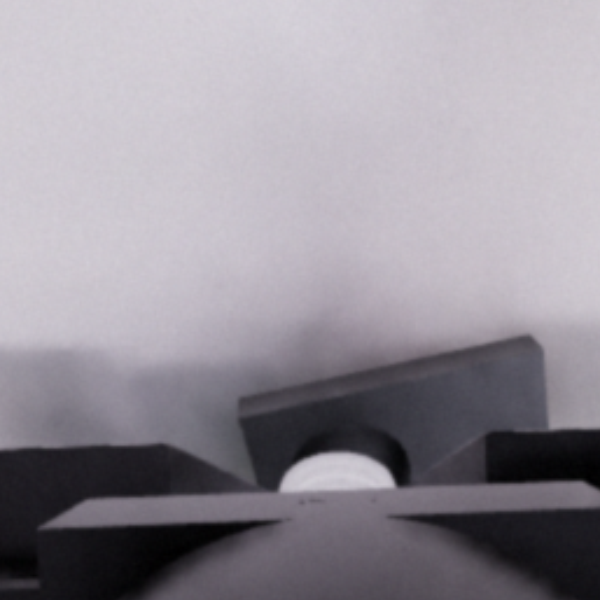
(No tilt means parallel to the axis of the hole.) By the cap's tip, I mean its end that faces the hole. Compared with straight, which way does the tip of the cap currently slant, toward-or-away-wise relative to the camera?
Toward the camera
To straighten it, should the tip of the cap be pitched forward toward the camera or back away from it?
The tip should be pitched back away from the camera.
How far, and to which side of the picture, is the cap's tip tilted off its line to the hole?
6.0° to the right
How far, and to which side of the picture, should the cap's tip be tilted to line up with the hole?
6.0° to the left
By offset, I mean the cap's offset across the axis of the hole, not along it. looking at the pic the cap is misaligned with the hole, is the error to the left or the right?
to the left
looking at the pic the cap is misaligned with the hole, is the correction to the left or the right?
to the right
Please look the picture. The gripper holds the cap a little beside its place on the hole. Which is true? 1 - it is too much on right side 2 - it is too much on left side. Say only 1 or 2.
2
